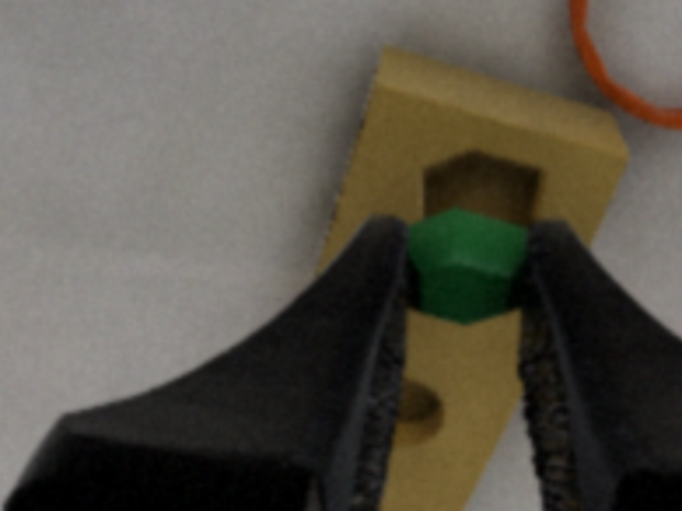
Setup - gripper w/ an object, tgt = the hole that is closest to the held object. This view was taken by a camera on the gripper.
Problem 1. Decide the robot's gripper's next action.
Shift the object 2.7 mm to the right and 5.8 mm further from the camera. Then slide it straight in.
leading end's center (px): [463, 248]
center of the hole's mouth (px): [479, 203]
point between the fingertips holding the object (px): [465, 273]
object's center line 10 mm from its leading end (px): [463, 283]
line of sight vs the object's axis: 29.8 deg
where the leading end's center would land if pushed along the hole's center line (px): [463, 174]
